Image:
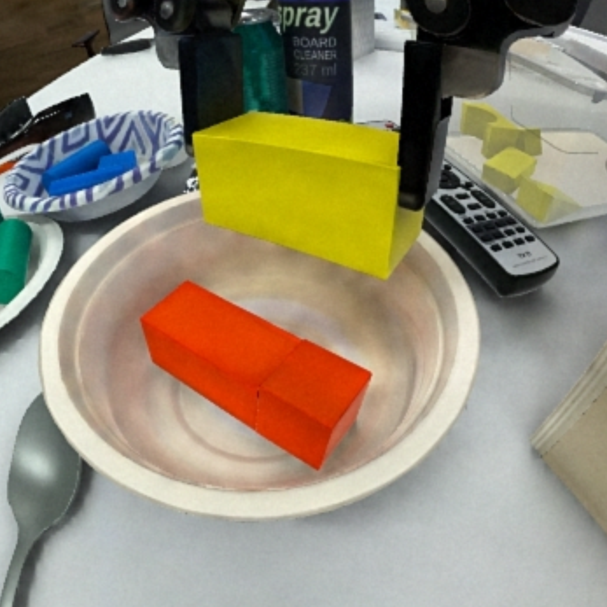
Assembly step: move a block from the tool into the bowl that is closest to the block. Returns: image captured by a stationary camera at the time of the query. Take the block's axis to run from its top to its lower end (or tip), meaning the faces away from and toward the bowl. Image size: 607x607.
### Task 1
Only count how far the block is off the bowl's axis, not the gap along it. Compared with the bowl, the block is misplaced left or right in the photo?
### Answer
Right
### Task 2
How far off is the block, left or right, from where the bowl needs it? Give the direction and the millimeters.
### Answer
19 mm right
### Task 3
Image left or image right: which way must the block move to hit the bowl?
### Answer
Image left
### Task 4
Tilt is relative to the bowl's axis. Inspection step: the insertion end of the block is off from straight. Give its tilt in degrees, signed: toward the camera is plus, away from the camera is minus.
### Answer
7°
